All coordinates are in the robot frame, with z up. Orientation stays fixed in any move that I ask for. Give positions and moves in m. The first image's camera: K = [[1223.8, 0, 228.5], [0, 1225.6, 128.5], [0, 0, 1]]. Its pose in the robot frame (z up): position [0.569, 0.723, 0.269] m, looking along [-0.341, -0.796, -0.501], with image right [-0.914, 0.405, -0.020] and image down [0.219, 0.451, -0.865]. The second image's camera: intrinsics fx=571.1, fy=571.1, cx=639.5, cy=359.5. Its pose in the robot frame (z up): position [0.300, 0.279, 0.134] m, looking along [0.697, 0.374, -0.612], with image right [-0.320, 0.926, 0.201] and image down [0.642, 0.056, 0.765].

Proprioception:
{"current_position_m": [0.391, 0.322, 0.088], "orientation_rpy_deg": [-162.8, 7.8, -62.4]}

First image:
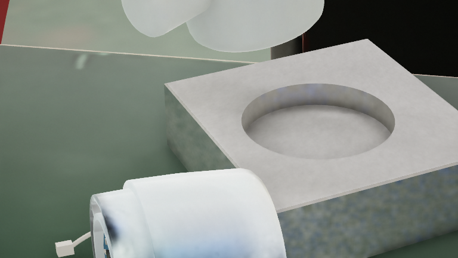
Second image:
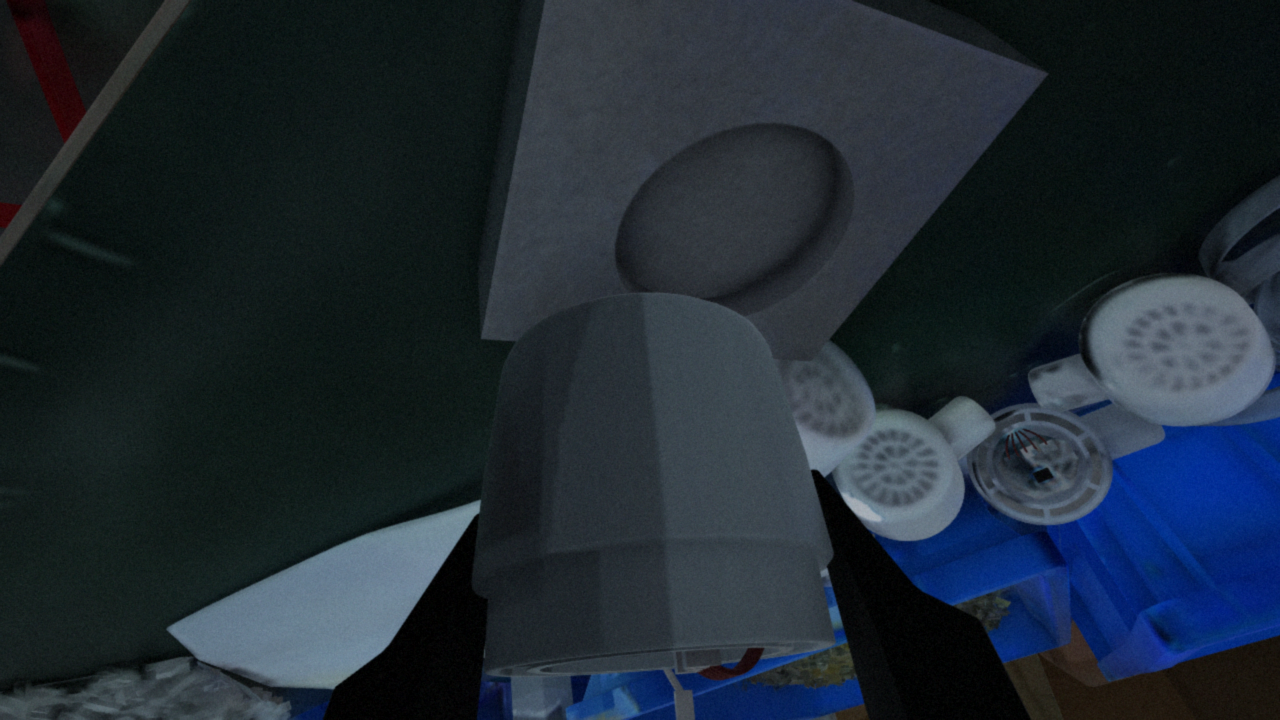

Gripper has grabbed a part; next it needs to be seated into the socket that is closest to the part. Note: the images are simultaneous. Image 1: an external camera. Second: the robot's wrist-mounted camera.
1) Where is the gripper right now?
[0.391, 0.322, 0.088]

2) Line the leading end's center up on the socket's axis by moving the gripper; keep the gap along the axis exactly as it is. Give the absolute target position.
[0.379, 0.351, 0.088]
